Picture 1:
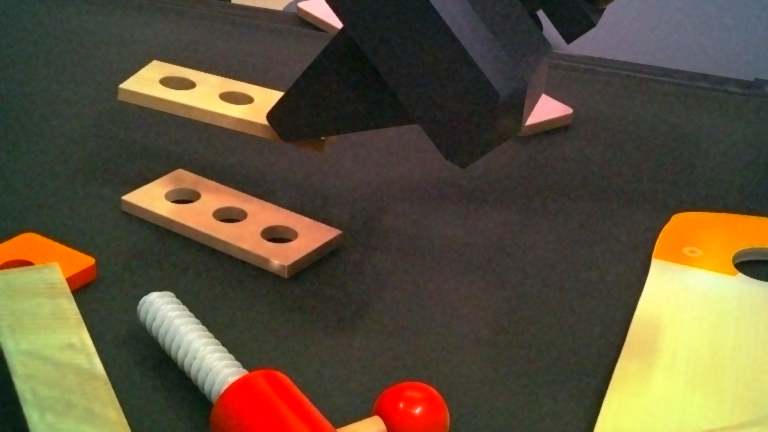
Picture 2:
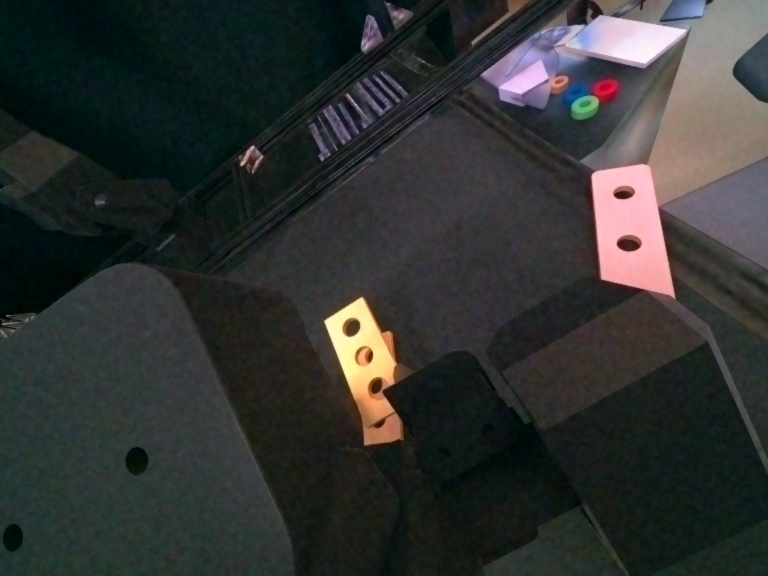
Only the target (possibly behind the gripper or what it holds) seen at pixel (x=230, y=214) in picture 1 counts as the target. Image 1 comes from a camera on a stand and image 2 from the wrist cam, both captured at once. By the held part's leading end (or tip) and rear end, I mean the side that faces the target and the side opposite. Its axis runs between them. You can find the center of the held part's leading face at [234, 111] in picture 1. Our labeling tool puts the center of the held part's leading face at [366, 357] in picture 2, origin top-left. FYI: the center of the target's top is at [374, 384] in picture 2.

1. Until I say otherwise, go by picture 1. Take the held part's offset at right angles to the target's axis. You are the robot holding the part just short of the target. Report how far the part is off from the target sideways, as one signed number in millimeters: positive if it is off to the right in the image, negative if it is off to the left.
+1.0 mm

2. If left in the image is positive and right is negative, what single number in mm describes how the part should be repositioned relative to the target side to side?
+1.0 mm
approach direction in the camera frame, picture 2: [0.44, 0.44, 0.79]

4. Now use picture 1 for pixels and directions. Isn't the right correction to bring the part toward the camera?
Yes

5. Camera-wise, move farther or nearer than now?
Nearer
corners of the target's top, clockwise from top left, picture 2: [353, 340], [390, 330], [401, 440], [357, 447]
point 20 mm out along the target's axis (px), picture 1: [231, 158]
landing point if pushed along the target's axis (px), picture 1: [233, 195]
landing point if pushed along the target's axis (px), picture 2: [388, 369]
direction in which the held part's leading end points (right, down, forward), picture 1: [-0.15, 0.89, 0.43]

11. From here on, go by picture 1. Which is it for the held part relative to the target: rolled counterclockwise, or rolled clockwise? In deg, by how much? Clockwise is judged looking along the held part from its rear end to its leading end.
19° counterclockwise

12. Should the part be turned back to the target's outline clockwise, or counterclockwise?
clockwise

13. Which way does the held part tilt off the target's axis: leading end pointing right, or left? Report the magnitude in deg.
6° left

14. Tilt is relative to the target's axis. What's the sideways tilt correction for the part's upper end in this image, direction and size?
Left, 6°

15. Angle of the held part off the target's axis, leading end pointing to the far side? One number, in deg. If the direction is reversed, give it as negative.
-2

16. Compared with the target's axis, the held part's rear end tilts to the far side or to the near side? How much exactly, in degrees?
2° to the far side
